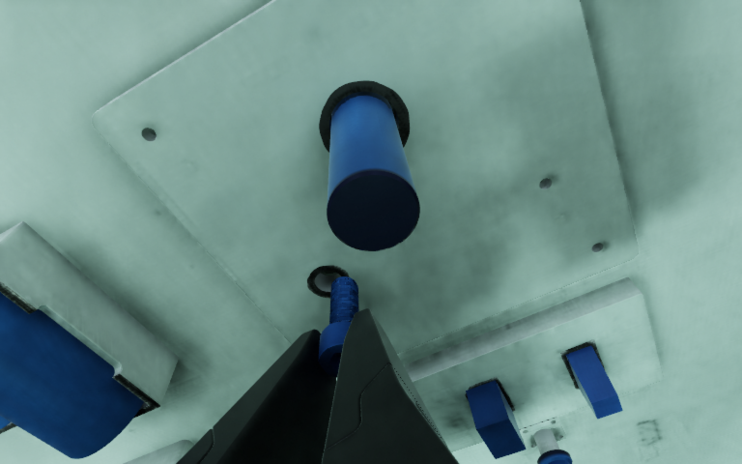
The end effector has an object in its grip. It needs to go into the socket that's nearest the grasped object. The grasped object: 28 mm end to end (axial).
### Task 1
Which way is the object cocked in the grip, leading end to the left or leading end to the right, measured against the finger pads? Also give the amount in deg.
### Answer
0°
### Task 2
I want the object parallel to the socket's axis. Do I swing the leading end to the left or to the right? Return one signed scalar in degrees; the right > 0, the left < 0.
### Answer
-1
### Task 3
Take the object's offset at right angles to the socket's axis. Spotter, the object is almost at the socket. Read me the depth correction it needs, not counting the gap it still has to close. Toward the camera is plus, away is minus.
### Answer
-2.0 mm
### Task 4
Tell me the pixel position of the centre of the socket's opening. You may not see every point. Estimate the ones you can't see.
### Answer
(328, 282)
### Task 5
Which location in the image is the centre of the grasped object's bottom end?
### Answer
(344, 287)
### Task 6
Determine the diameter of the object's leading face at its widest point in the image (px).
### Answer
27 px
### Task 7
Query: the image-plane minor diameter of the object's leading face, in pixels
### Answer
21 px
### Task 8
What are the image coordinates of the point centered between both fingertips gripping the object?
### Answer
(347, 327)
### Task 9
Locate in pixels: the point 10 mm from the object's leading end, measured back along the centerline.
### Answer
(344, 310)
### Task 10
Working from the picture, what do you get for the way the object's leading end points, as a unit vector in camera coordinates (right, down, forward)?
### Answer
[-0.04, -0.55, 0.83]
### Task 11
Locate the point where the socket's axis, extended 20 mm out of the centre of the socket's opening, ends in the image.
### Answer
(327, 330)
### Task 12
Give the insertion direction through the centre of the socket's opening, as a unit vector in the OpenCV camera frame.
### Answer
[-0.06, -0.54, 0.84]
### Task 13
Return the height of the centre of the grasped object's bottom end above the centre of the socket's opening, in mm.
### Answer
4.6 mm
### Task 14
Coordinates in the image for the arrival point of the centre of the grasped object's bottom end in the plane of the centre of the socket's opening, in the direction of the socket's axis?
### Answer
(344, 277)
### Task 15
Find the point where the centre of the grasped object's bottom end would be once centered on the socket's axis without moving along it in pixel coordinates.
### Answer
(328, 292)
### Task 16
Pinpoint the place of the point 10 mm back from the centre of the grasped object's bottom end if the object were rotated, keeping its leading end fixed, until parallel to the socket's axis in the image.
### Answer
(345, 310)
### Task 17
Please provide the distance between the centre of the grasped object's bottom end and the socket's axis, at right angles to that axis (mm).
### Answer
5.1 mm
